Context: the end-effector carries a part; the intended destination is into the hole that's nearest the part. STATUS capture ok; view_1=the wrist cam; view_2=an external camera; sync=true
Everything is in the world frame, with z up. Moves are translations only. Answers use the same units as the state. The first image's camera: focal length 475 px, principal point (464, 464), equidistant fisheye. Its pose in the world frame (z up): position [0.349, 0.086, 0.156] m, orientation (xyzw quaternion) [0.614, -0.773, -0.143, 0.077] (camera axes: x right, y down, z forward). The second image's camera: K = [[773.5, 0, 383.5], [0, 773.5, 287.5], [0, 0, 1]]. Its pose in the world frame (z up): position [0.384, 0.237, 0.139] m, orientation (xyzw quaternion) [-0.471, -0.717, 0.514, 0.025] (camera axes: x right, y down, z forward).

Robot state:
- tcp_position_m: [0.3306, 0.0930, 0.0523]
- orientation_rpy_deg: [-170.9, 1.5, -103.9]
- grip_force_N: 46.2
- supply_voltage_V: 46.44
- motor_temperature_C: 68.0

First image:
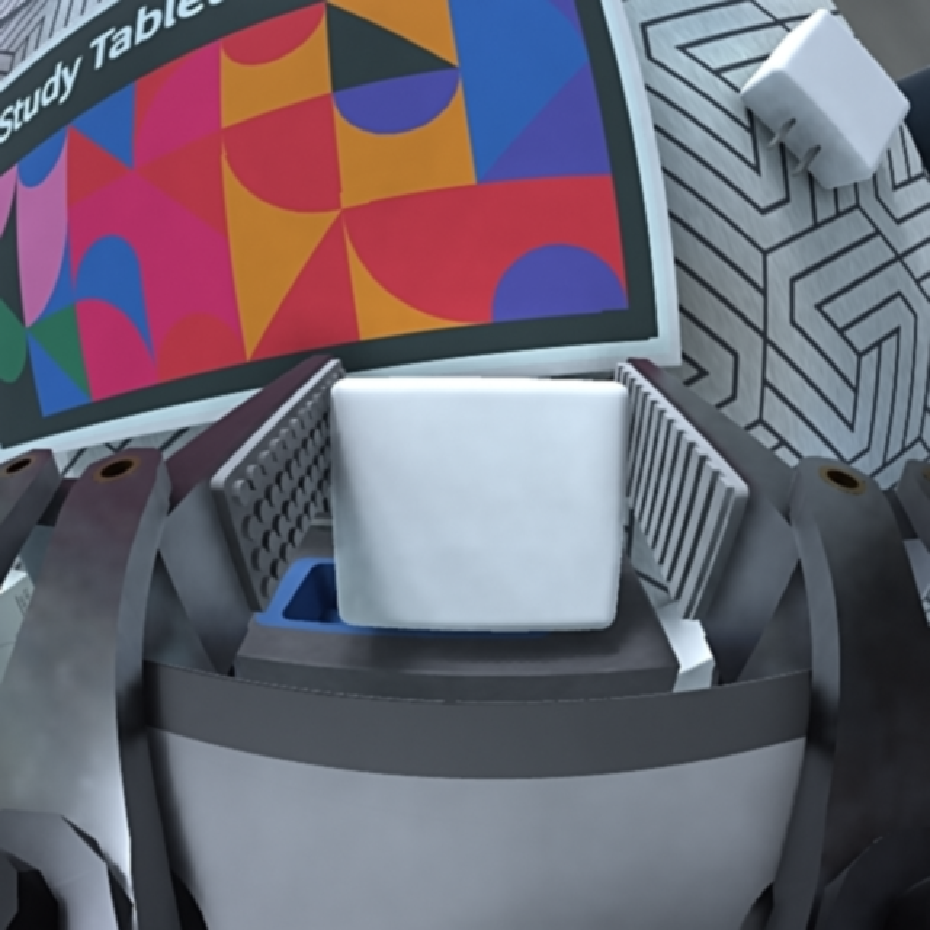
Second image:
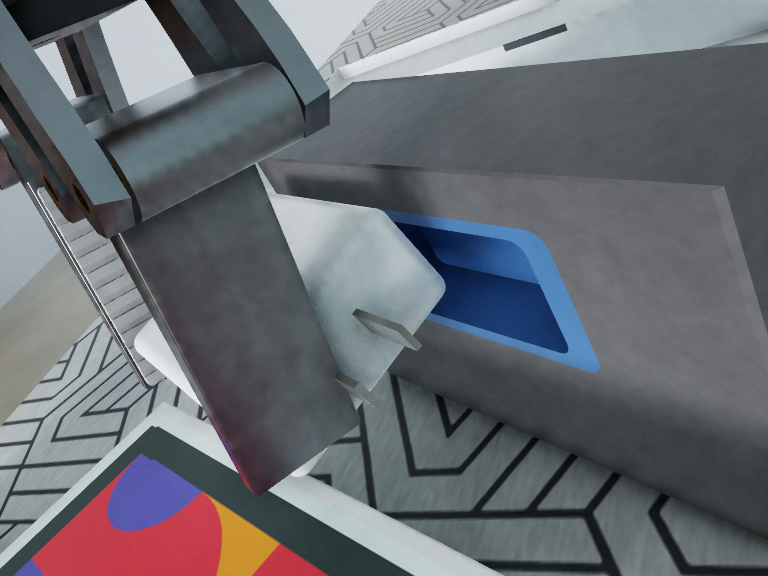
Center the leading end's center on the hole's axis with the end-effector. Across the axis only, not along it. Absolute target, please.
[0.3347, 0.1121, 0.0374]

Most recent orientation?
[-170.9, 1.5, -103.9]
